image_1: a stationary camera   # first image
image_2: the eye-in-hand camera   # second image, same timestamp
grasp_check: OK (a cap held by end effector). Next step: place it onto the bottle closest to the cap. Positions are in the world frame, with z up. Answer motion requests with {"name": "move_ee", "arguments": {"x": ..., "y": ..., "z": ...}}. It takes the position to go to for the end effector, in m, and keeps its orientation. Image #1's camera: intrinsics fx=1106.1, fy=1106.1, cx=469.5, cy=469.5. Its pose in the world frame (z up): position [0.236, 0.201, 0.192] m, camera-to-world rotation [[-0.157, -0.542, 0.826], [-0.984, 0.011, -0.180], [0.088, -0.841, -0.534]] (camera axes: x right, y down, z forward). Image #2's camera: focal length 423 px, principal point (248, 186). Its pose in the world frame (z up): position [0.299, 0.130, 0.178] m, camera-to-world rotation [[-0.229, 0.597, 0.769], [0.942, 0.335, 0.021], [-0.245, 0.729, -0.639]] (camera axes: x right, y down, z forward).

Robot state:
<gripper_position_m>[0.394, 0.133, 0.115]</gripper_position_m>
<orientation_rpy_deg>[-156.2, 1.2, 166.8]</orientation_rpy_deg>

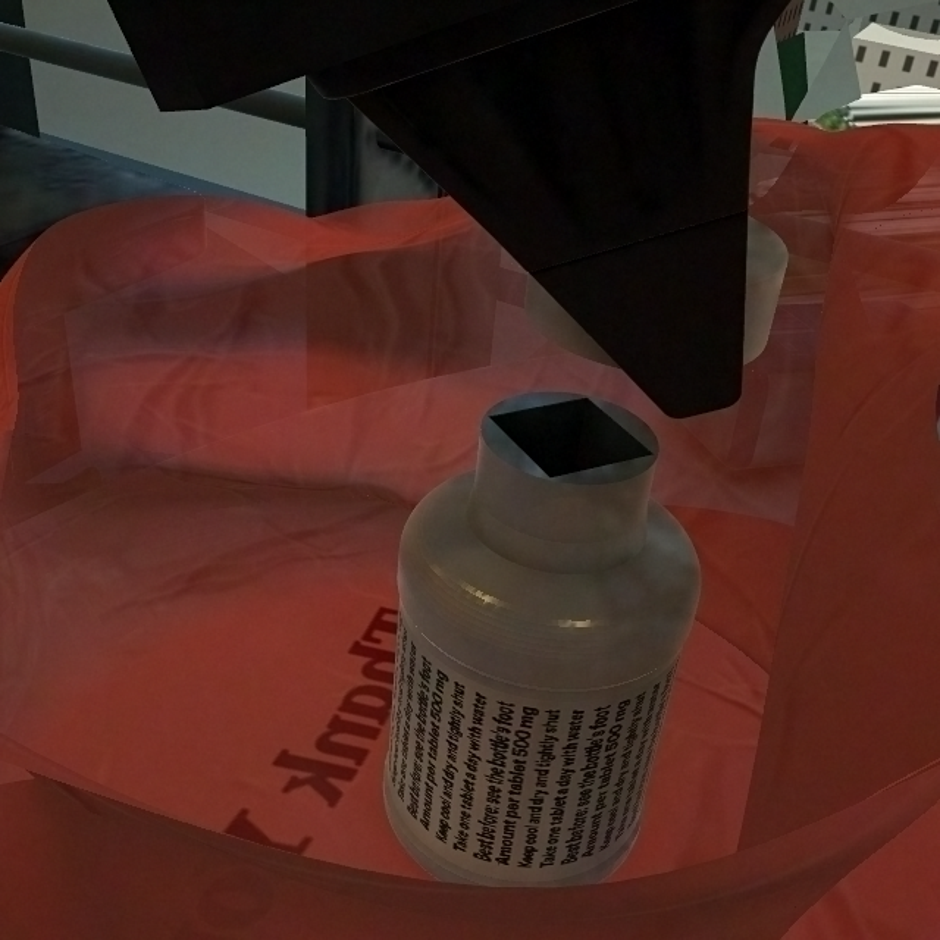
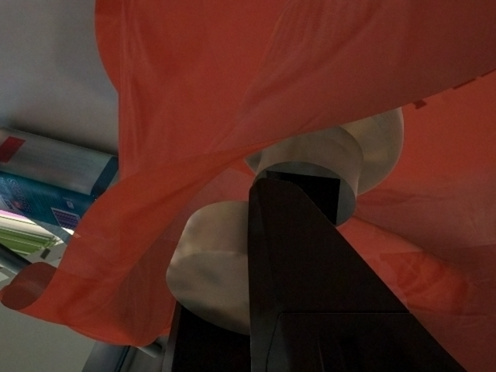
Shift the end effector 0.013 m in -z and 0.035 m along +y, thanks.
{"name": "move_ee", "arguments": {"x": 0.394, "y": 0.168, "z": 0.102}}

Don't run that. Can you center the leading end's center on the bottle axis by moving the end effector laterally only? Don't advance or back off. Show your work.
Now at [0.394, 0.133, 0.115]
Move by [0.002, 0.009, 0.000]
x: 0.394 + 0.002 = 0.396
y: 0.133 + 0.009 = 0.142
z: 0.115 + 0.000 = 0.115
Answer: {"name": "move_ee", "arguments": {"x": 0.396, "y": 0.142, "z": 0.115}}

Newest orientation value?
[-156.2, 1.2, 166.8]
